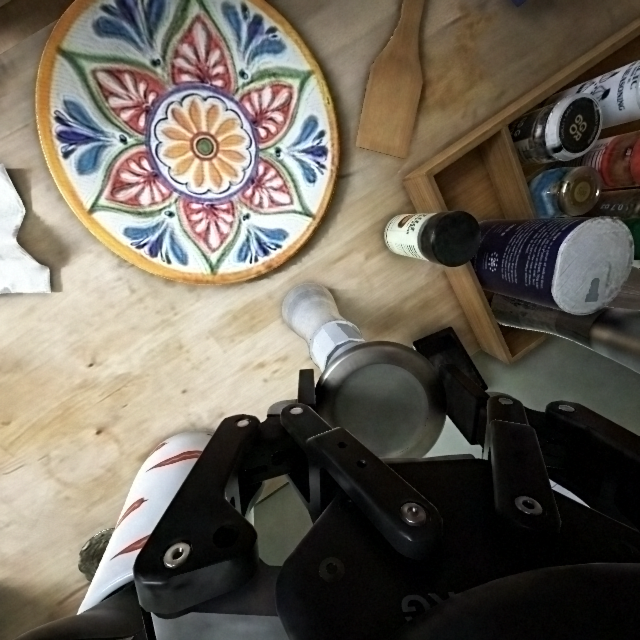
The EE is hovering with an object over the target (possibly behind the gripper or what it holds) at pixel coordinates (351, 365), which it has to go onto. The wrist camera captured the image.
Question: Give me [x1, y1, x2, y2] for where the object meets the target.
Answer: [310, 290, 500, 480]
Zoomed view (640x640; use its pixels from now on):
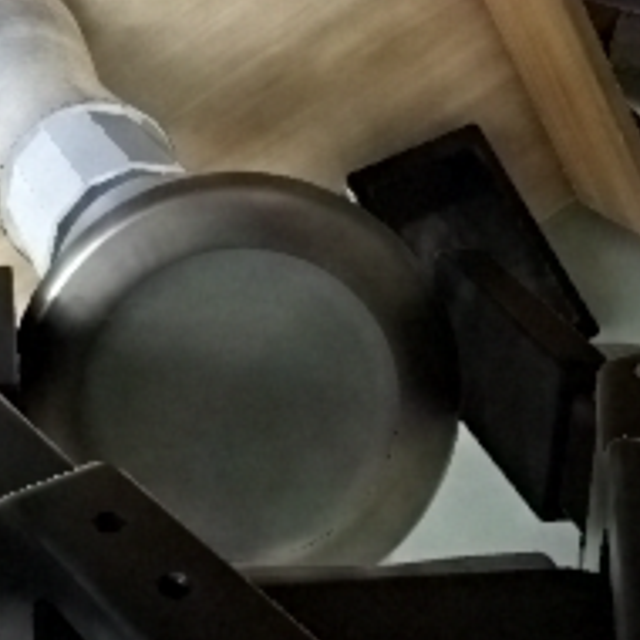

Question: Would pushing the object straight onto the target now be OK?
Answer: Not yet. Swing the object's tail end 11 degrees right and 12 degrees down in the image, pivoting on its leading end. Move the object 0.8 mm right and 2.5 mm down in the image. Then guide it straight on.
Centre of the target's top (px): (138, 253)
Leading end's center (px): (172, 292)
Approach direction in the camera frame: [-0.22, -0.27, 0.94]
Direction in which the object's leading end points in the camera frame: [-0.02, -0.08, 1.00]
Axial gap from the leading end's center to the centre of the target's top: 24.5 mm
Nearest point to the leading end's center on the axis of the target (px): (176, 303)
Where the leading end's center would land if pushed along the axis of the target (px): (135, 243)
